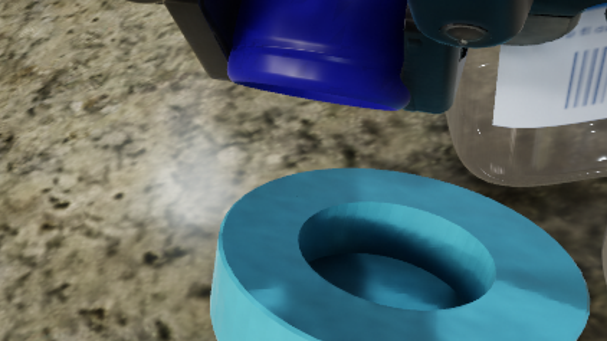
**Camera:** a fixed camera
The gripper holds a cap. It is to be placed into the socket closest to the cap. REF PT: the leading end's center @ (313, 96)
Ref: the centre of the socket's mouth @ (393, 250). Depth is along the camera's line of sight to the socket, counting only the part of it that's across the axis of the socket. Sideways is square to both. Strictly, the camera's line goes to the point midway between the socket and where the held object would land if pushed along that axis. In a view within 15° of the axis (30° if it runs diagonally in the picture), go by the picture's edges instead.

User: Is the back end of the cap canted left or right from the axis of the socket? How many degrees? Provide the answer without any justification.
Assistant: 1° right
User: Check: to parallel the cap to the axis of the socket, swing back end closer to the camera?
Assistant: yes
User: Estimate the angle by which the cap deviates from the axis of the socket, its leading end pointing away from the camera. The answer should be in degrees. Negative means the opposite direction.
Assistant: -25
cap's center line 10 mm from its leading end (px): (328, 34)
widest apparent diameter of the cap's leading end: 184 px
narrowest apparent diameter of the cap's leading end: 9 px
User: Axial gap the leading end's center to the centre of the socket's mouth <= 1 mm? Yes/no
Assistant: no
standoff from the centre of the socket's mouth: 30.8 mm
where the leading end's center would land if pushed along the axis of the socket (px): (283, 245)
